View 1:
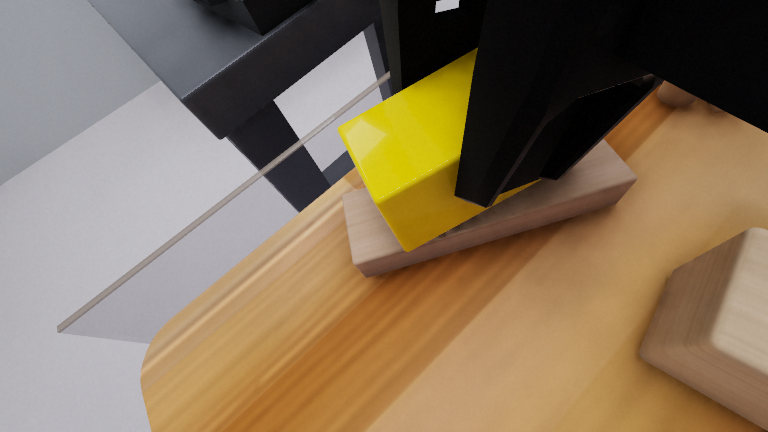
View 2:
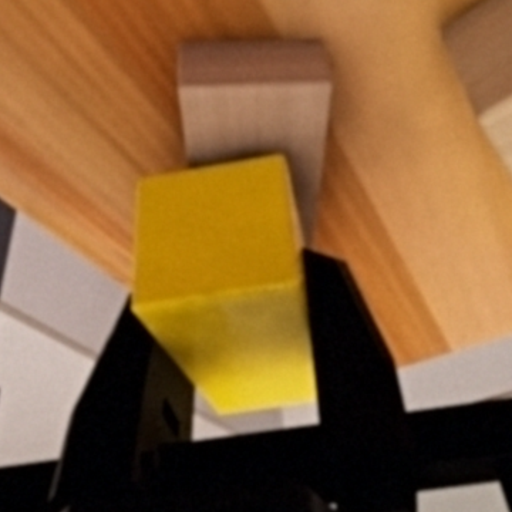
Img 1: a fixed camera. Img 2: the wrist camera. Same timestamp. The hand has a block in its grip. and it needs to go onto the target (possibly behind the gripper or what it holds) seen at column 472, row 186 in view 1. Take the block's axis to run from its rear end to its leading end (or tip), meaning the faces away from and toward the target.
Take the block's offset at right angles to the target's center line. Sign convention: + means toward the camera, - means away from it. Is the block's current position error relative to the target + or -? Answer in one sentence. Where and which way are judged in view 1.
The error is -.

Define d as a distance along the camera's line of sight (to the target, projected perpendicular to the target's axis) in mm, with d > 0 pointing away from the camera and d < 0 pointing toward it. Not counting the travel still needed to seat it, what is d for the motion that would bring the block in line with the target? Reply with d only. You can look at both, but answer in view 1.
-3.6

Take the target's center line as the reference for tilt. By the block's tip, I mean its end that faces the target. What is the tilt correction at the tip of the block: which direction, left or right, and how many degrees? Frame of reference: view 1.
Left, 4°

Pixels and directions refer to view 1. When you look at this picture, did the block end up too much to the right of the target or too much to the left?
left

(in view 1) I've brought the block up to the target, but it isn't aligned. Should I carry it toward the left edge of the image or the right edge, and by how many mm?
The right edge, 1.2 mm

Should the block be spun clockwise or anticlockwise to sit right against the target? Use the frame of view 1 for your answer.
clockwise

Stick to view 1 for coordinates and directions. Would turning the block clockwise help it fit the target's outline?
Yes.

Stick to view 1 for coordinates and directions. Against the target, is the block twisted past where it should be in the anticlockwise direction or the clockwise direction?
anticlockwise
